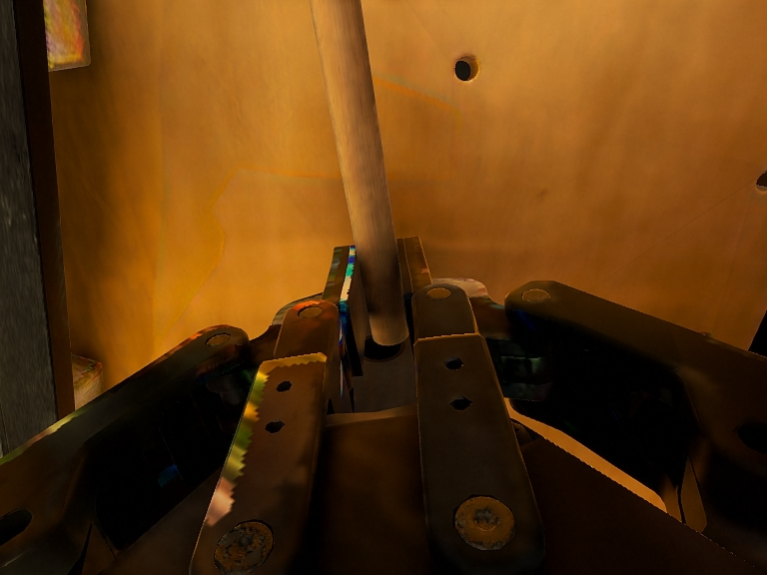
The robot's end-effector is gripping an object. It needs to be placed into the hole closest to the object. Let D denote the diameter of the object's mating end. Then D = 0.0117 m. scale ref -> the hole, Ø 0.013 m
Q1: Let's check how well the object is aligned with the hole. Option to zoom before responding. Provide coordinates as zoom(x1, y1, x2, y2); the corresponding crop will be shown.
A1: zoom(280, 230, 480, 430)
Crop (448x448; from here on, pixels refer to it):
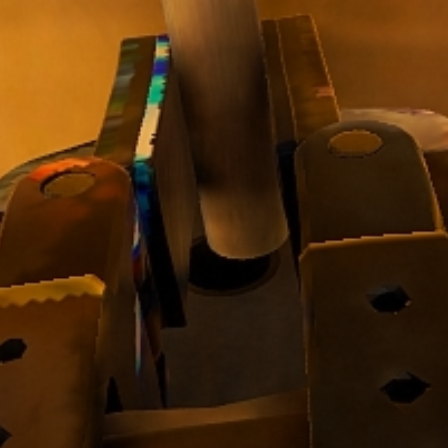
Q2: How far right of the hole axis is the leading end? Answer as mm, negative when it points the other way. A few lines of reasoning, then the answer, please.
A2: Leading end at (248, 237), hole at (225, 262)
Gap along the axis ≈ 3.8 mm
Pushed straight in, it lands at (250, 259)
Its miss has a component of 25.8 px right
Scale that way ≈ 7.06 px/mm
Offset = 25.8 / 7.06 = 3.7 mm
Final answer: 3.7
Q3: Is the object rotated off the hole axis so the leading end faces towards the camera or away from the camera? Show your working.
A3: Leading end at (248, 237)
20 mm back along its center line: (227, 111)
If it were straight, that would be at (236, 112)
The difference has a component of 2.3 px away from the camera
At about 3.62 px/mm, that's 2.3 / 3.62 = 0.6 mm
Its rear end leans asin(0.6 / 20) = 2° that way, so its leading end points towards the camera
Final answer: Towards
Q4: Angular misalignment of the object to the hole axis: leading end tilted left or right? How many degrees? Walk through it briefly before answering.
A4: Leading end at (248, 237)
20 mm back along its center line: (227, 111)
If it were straight, that would be at (236, 112)
The difference has a component of 8.9 px left
At about 7.62 px/mm, that's 8.9 / 7.62 = 1.2 mm
Its rear end leans asin(1.2 / 20) = 3° that way, so its leading end points right
Final answer: Right, 3 degrees
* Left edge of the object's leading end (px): (207, 243)
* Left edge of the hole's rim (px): (179, 267)
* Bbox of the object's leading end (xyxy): [208, 214, 290, 261]
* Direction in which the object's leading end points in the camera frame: [0.15, 0.88, 0.46]
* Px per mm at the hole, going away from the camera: 4.2
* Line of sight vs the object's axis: 57 degrees
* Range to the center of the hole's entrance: 15.6 cm
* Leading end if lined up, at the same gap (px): (222, 240)
